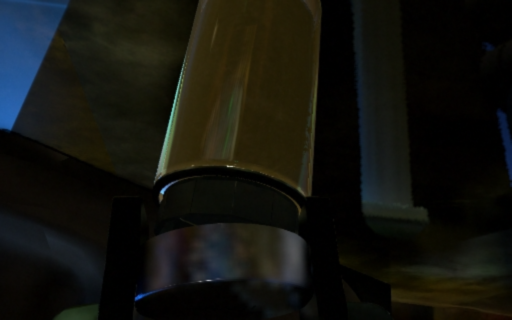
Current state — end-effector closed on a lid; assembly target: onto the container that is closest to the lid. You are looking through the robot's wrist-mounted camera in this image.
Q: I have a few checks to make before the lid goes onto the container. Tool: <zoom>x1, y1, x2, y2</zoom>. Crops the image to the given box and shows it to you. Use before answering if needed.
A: <zoom>90, 80, 330, 320</zoom>
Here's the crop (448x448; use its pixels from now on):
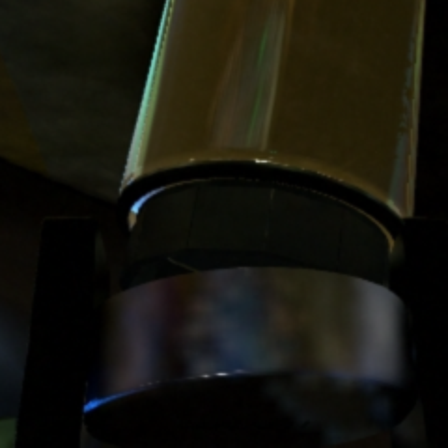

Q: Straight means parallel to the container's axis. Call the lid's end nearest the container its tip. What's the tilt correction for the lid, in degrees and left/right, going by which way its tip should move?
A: 10.0° right

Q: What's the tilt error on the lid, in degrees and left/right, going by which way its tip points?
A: 10.0° left

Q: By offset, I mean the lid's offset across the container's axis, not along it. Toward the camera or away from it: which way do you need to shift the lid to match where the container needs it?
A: Away

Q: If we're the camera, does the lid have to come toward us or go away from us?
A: away from us
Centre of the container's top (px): (253, 304)
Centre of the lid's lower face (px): (248, 328)
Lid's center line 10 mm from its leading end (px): (250, 402)
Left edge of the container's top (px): (119, 285)
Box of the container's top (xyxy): [120, 248, 386, 349]
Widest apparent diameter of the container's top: 268 px
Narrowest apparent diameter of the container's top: 95 px
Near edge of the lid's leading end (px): (257, 266)
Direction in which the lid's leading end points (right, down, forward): [-0.06, -0.87, 0.50]
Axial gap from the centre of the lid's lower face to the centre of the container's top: 4 mm
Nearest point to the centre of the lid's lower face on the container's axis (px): (249, 332)
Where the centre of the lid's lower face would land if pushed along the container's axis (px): (252, 299)
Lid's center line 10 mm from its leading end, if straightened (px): (237, 401)
